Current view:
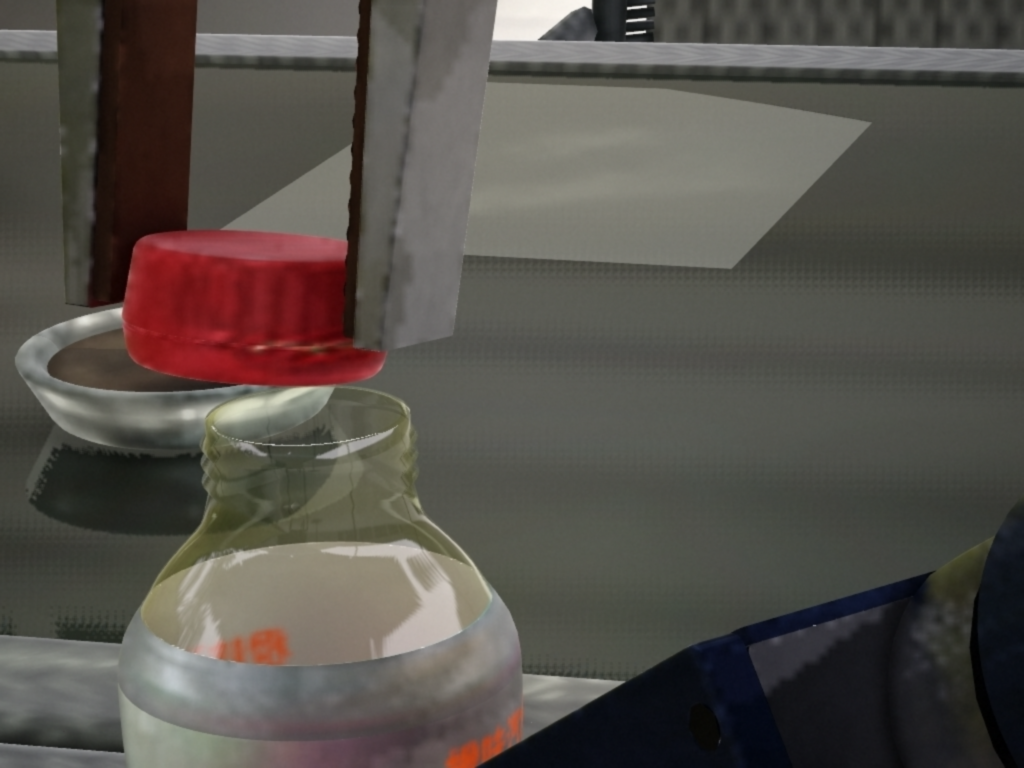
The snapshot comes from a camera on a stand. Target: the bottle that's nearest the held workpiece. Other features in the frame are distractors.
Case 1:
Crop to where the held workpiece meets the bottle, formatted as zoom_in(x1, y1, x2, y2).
zoom_in(0, 0, 600, 600)
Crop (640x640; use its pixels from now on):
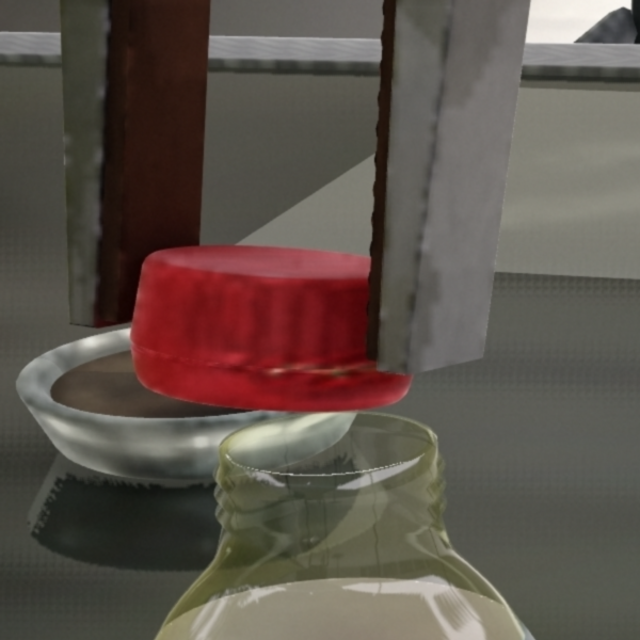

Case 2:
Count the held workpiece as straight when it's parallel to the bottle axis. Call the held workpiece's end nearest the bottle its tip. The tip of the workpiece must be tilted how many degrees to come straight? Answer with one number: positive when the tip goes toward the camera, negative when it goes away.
-7.5°

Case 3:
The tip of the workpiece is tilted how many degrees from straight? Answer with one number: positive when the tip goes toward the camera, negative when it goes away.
+7.5°

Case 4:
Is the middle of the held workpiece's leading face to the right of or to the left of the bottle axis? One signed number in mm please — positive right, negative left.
-7.2

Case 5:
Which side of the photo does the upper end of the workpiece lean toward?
The right.

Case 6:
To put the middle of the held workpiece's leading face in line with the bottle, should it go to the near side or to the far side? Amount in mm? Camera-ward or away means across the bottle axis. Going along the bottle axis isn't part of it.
near side, 8.5 mm

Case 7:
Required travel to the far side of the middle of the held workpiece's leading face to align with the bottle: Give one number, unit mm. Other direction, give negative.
-8.5

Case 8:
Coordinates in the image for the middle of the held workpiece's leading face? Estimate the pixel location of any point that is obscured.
[272, 390]

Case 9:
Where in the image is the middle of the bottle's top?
[328, 442]

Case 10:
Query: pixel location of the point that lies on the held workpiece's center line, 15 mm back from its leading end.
[278, 282]

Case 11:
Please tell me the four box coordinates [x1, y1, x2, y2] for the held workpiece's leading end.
[135, 368, 407, 414]

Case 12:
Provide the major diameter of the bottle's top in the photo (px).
220 px

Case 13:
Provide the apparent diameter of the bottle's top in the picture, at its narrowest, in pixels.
66 px

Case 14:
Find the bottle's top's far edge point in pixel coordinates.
[325, 410]

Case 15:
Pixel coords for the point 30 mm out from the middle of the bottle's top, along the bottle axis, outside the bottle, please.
[317, 227]

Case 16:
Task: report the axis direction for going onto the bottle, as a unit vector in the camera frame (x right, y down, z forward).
[0.03, 0.96, 0.29]

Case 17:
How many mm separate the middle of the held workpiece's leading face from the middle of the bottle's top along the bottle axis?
5.2 mm

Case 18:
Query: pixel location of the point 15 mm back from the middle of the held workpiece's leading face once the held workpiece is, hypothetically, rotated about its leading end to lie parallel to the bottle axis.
[266, 285]

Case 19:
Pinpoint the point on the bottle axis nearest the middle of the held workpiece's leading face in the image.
[326, 405]

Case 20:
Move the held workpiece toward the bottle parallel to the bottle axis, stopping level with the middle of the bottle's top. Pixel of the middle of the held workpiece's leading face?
[274, 427]
